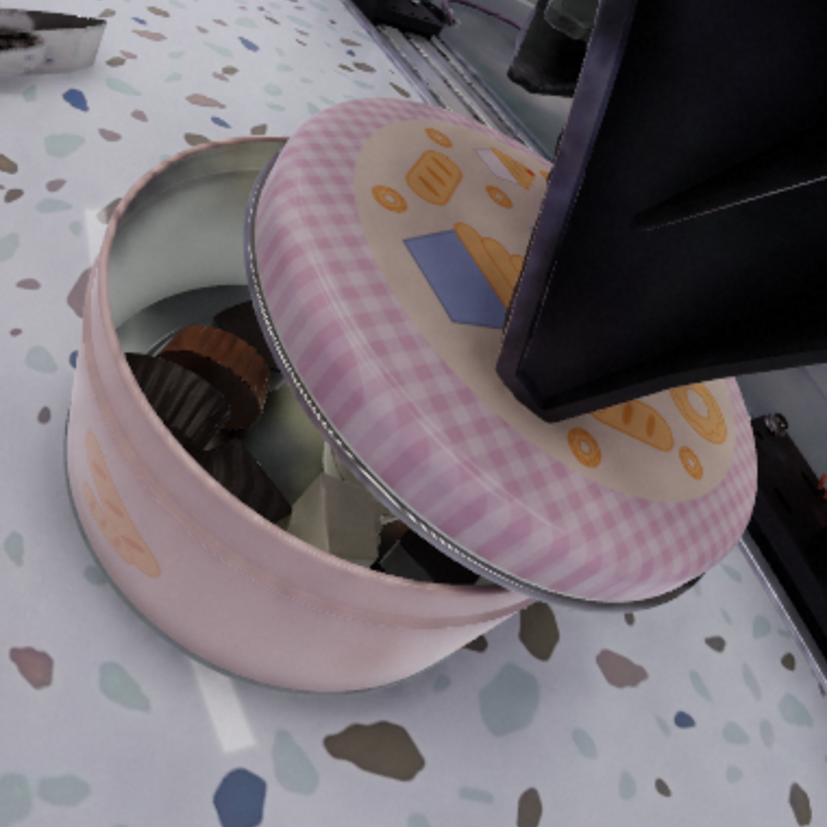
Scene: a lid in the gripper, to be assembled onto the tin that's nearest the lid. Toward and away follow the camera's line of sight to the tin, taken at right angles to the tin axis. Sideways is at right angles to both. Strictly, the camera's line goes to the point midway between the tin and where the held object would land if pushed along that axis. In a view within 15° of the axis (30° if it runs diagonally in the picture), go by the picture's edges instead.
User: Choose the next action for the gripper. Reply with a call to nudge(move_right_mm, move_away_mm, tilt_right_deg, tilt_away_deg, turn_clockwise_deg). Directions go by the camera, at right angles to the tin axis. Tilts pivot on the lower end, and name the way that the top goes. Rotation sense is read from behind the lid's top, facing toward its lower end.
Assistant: nudge(-24.7, -13.1, -4, 0, 0)
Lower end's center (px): (527,326)
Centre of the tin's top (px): (404,309)
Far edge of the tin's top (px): (492,217)
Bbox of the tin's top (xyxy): [100, 133, 639, 594]
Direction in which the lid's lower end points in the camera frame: [-0.53, 0.62, 0.58]
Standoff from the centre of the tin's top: 7.7 mm
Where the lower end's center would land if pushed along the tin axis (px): (509,348)
